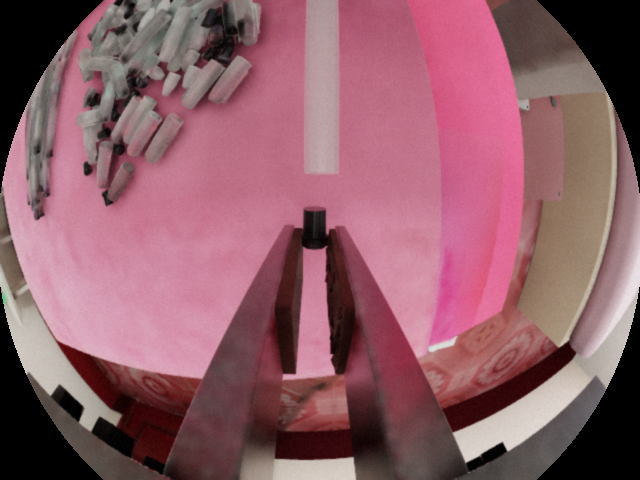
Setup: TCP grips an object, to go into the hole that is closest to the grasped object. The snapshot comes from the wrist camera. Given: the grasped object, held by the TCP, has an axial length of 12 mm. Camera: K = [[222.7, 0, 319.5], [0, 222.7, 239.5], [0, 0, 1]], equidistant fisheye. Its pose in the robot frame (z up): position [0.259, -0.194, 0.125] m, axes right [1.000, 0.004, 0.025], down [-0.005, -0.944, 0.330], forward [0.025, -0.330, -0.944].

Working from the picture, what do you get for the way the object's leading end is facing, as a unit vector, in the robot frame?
[0.01, 1.00, 0.03]
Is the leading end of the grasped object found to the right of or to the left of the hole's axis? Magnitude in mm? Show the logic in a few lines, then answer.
Leading end at [314, 208], hole at [321, 173]
Gap along the axis ≈ 10.8 mm
Pushed straight in, it lands at [314, 172]
Its miss has a component of 6.6 px to the left
Scale that way ≈ 3.53 px/mm
Offset = 6.6 / 3.53 = 1.9 mm
So: left, 1.9 mm
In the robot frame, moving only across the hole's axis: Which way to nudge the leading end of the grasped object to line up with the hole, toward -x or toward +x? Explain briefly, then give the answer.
Move to the right ≈ 1.9 mm, along [1.00, 0.00, 0.02]
Move away from the viewer ≈ -2.4 mm, along [0.02, 0.03, -1.00]
x: 1.9 × 1.0 + -2.4 × 0.02 = 1.9 mm
So: +x
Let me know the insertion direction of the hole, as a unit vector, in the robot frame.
[0.00, 1.00, 0.03]
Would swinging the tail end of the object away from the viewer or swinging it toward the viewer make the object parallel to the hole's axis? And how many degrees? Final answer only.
0°
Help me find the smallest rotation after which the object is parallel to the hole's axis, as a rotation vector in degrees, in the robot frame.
[0, 0, 0]
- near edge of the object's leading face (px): [314, 211]
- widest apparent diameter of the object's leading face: 24 px
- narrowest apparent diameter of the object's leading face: 5 px
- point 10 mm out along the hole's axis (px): [321, 207]
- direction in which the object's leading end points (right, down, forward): [0.01, -0.93, -0.36]
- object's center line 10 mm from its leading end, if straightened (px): [314, 239]
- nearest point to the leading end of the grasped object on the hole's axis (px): [321, 210]
